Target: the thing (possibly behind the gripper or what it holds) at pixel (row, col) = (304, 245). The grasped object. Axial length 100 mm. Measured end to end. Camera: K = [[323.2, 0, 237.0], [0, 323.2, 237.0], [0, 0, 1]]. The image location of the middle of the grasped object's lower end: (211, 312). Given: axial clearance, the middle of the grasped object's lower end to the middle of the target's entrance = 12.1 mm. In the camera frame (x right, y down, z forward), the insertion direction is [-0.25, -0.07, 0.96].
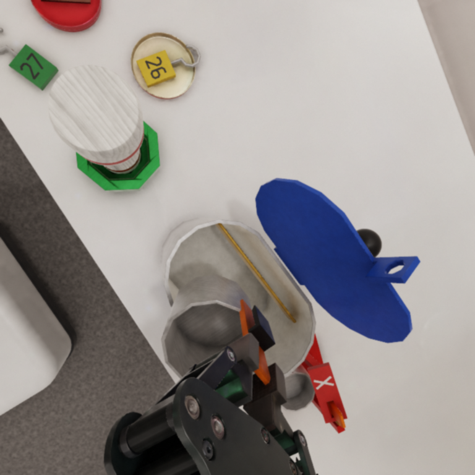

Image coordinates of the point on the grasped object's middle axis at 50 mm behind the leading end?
(210, 348)
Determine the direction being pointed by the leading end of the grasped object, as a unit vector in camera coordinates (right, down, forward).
[-0.06, -0.22, 0.97]
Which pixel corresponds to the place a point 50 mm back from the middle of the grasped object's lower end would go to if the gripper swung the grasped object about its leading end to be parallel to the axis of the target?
(226, 336)
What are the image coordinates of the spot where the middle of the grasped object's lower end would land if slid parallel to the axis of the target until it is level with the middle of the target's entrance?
(209, 307)
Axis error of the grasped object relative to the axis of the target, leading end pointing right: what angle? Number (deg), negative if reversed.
11
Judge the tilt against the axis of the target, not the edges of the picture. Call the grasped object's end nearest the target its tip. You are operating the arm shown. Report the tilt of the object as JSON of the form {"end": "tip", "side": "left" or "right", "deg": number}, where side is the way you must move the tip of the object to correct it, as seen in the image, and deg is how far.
{"end": "tip", "side": "left", "deg": 11}
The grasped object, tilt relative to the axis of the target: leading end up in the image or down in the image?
up
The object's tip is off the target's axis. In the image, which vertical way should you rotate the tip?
Down
